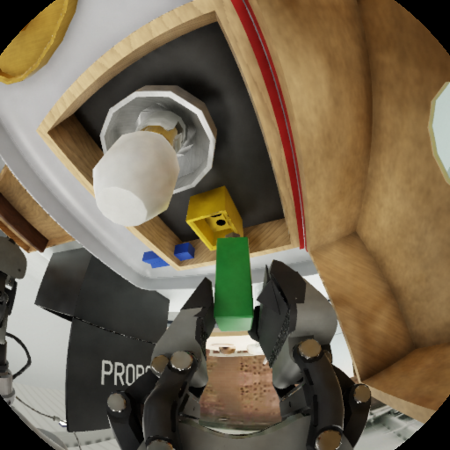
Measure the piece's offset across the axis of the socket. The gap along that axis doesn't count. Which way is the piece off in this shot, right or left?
It's off to the right.

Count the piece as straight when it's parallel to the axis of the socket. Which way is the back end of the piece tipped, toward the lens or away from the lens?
Toward the lens

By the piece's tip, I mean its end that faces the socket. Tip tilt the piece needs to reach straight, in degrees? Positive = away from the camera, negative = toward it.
-4.1°

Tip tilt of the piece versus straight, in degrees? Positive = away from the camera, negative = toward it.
+4.1°

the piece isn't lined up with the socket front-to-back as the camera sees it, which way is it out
back, away from the camera

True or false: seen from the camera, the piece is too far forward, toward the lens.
False

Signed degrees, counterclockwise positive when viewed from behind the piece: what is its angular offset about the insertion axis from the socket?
-17.3

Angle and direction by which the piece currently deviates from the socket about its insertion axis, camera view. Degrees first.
17.3° clockwise

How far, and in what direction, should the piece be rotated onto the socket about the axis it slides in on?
17.3 degrees counterclockwise
